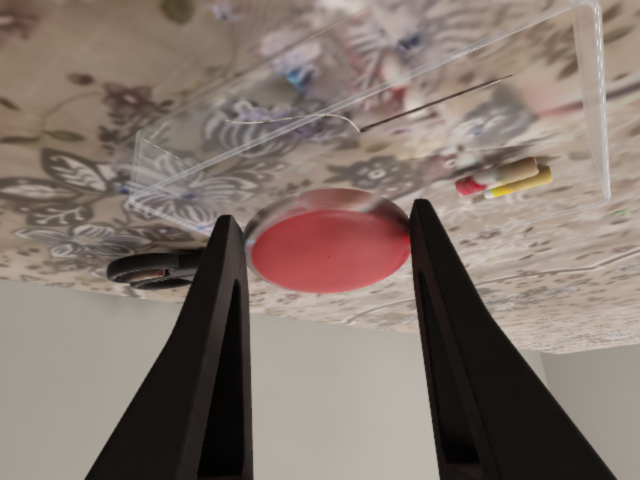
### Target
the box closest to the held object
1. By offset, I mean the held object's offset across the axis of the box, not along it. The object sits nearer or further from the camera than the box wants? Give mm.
Further, 8.4 mm.

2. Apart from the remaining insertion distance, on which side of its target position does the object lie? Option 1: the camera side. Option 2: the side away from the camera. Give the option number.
2

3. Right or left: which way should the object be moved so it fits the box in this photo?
right

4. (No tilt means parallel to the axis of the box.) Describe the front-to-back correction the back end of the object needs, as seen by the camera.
Leaning away from the camera
